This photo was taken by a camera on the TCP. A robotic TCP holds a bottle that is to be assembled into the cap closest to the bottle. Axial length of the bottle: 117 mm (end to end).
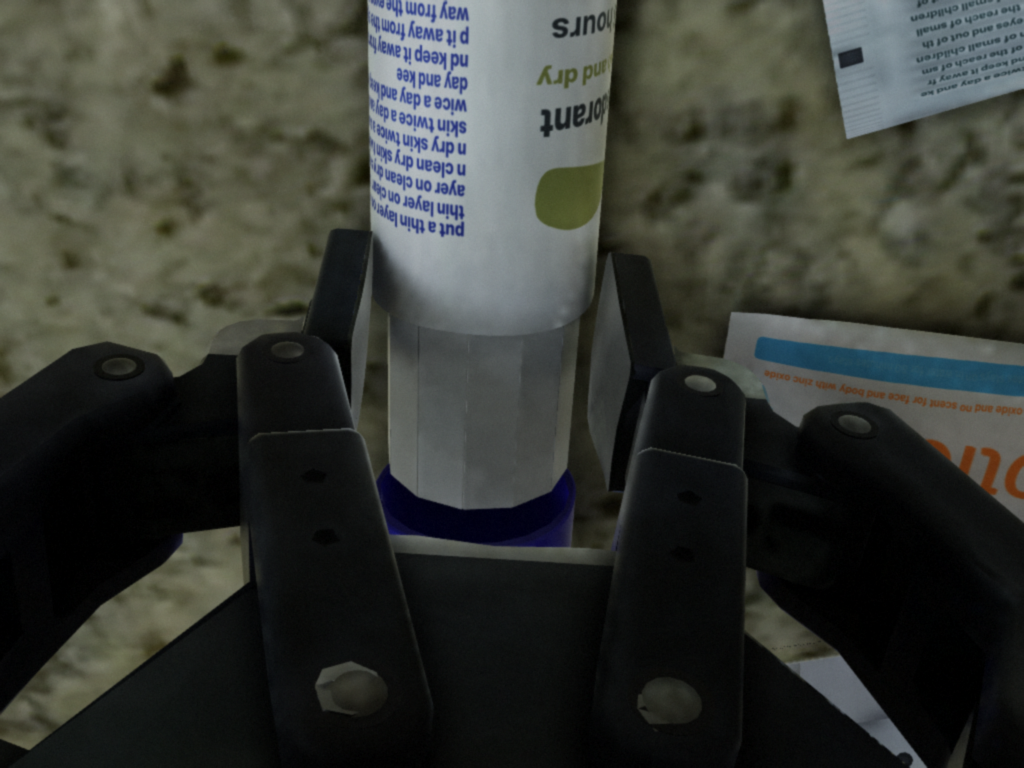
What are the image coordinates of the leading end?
[477, 458]
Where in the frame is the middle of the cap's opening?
[474, 488]
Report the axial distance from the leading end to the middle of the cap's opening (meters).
0.0052
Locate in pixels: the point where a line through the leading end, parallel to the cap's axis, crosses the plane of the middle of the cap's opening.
[476, 482]
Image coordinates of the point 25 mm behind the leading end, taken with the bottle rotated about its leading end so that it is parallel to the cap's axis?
[479, 333]
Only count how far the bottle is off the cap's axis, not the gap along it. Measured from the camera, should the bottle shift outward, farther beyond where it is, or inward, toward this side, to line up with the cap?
Inward
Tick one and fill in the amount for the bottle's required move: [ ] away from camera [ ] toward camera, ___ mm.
Toward camera, 2.1 mm
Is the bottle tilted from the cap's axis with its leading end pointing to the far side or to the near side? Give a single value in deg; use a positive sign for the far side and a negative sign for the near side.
1
